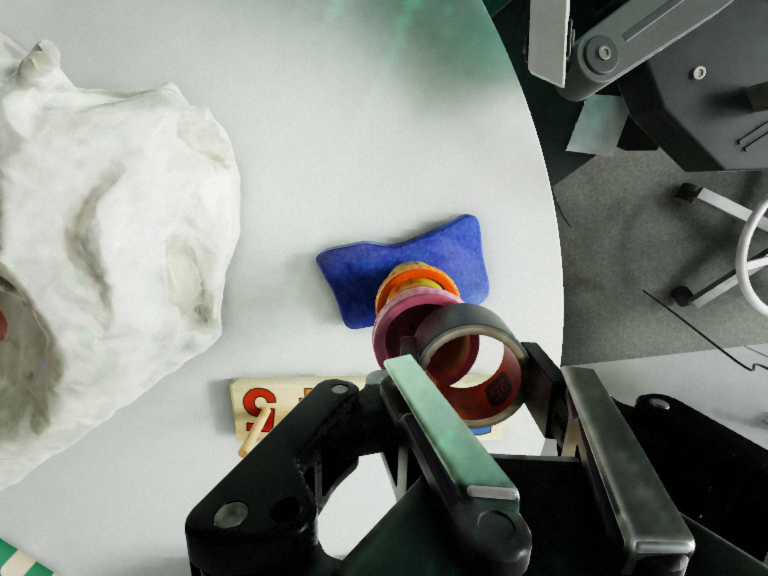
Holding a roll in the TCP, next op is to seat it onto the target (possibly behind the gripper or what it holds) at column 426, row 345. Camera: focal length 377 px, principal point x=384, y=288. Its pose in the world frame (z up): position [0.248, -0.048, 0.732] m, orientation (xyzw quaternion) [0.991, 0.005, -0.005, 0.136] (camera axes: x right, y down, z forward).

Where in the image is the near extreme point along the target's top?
x=409, y=296

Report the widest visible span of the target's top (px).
107 px

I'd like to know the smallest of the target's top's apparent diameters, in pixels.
97 px

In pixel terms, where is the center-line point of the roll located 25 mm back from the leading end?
x=472, y=377

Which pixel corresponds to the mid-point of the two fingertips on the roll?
x=465, y=357

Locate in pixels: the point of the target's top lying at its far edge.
x=442, y=390

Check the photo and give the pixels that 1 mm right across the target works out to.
2.2

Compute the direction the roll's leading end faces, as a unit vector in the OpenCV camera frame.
[0.03, -0.26, 0.96]

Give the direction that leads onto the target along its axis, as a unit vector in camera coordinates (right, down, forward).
[0.01, -0.27, 0.96]

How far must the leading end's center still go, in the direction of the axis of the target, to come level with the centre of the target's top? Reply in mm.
3 mm

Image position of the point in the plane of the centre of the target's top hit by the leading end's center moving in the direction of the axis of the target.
x=461, y=348

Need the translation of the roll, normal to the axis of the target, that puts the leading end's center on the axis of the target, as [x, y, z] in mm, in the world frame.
[-16.1, 1.3, 0.0]

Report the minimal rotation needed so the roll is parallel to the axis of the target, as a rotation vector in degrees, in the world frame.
[0, 1, 0]

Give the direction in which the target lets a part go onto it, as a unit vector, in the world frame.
[0.00, 0.00, -1.00]

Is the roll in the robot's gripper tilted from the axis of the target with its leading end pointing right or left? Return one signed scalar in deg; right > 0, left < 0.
1

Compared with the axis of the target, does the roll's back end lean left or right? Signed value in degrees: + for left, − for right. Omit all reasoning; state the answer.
1

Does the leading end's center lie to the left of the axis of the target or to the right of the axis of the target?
Right

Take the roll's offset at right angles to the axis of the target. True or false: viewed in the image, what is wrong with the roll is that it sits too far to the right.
True

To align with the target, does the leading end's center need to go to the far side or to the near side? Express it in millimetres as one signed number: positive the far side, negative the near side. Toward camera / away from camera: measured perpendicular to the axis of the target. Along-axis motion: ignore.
-7

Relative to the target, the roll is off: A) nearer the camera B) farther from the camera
B

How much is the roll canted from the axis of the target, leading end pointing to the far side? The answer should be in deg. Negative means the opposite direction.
1
